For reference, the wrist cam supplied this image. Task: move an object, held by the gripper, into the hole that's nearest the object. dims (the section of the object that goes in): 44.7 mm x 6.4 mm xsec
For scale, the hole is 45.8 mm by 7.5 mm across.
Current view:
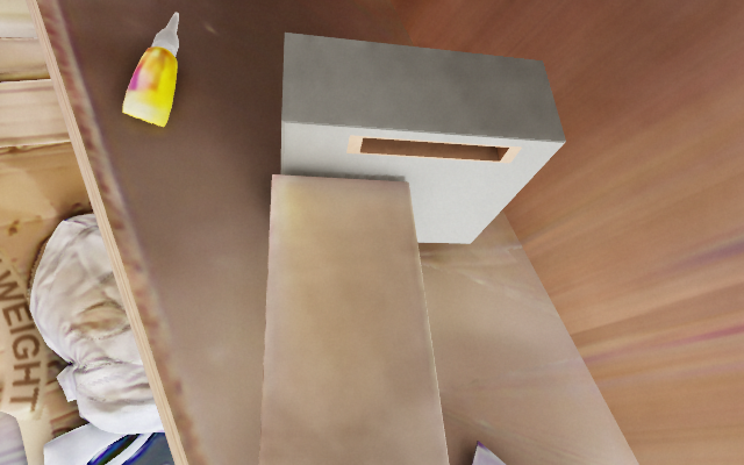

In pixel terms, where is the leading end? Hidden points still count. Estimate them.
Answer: [342, 182]

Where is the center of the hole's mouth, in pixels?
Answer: [435, 150]

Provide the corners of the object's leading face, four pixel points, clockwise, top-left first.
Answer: [272, 170], [410, 181], [404, 192], [271, 182]

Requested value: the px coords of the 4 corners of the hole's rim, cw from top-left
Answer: [363, 137], [510, 147], [499, 161], [358, 152]

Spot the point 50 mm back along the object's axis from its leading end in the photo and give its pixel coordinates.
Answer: [350, 331]

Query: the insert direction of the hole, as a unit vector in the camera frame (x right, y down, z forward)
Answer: [-0.06, -0.91, 0.42]

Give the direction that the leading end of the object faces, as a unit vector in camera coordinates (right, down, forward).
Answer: [-0.08, -0.86, 0.50]

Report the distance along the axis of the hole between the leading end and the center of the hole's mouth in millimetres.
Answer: 2.0 mm

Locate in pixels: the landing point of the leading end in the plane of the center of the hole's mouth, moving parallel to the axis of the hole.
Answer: [341, 176]

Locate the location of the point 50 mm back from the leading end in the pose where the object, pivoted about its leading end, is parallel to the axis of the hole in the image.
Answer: [347, 335]

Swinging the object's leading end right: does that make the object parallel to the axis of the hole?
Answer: Yes

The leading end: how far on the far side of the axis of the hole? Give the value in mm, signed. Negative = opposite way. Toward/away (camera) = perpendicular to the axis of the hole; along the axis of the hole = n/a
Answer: 10.3

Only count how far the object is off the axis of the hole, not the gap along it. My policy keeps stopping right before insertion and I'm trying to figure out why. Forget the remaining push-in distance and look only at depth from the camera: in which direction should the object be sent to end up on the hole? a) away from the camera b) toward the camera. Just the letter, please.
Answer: b

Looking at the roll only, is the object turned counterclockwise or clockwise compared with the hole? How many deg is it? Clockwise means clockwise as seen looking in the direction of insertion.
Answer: Clockwise, 3°

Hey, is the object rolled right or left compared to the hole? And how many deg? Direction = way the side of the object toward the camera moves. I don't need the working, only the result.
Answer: Right, 3°

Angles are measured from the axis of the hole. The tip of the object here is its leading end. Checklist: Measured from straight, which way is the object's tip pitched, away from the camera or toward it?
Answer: The tip is pitched 5° away from the camera.
